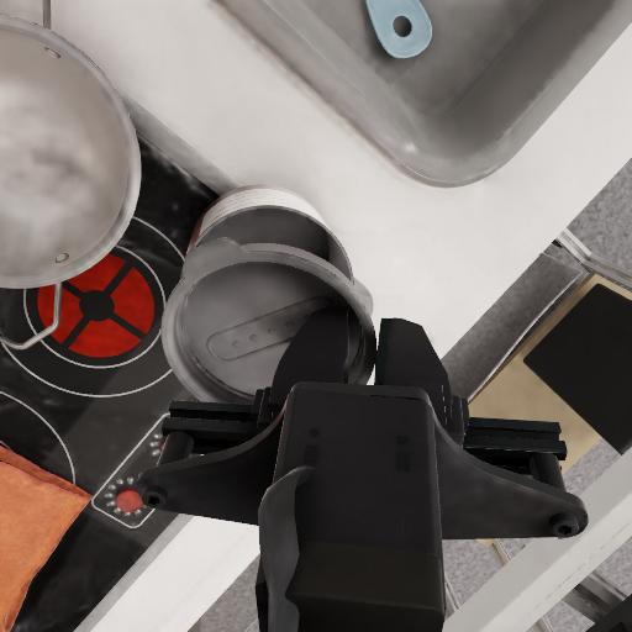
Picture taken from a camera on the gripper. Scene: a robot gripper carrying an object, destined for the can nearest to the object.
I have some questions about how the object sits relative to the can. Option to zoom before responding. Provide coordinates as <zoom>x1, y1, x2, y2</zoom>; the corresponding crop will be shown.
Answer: <zoom>90, 70, 440, 420</zoom>
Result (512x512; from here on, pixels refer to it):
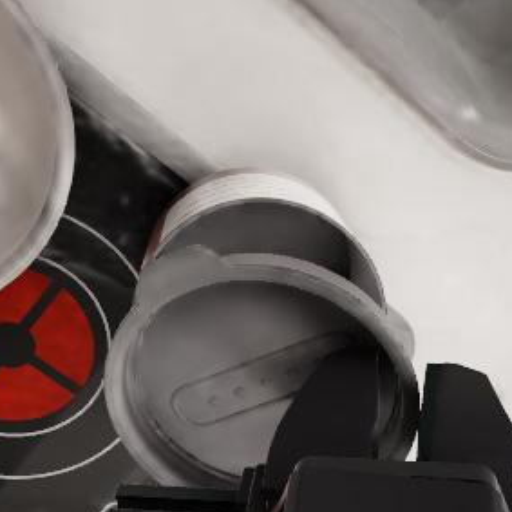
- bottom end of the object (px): (267, 378)
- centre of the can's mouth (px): (261, 324)
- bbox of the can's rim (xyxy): [135, 202, 381, 436]
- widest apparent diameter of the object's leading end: 287 px
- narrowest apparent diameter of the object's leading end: 231 px
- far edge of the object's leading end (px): (294, 486)
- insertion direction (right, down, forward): [-0.13, -0.34, 0.93]
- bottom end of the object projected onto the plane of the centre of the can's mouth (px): (257, 323)

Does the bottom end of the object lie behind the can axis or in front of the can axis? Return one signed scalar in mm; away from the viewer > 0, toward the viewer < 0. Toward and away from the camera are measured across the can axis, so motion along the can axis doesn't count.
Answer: -0.5

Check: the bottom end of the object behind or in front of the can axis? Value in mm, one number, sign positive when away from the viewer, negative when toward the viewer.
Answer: -0.5

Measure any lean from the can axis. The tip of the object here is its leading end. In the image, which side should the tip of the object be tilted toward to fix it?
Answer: Left

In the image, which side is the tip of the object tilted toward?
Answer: Right

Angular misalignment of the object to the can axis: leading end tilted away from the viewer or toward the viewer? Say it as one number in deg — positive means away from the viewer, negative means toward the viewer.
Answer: -12.4

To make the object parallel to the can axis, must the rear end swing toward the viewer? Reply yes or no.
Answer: yes
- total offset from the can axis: 1.0 mm
